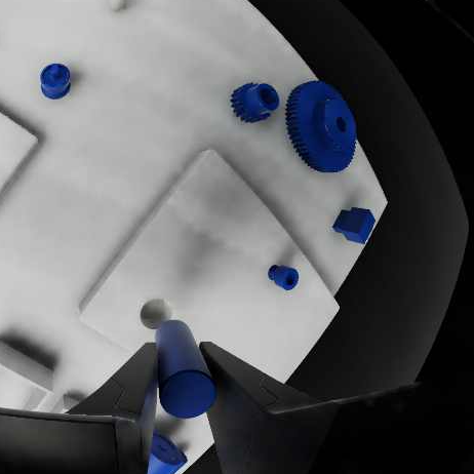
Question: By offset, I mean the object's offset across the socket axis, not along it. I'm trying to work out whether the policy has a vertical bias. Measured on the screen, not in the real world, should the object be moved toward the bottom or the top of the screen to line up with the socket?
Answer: Top
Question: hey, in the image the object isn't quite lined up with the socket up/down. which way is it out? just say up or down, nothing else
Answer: down
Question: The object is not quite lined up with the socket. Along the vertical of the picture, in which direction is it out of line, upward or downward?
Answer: Downward
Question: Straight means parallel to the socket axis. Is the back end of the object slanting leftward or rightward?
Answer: It slants leftward.
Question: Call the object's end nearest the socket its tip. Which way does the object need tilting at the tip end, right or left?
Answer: Left
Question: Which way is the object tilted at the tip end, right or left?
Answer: Right
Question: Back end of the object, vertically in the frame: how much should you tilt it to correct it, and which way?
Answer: 7°, down
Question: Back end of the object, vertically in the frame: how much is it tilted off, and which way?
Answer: 7°, up
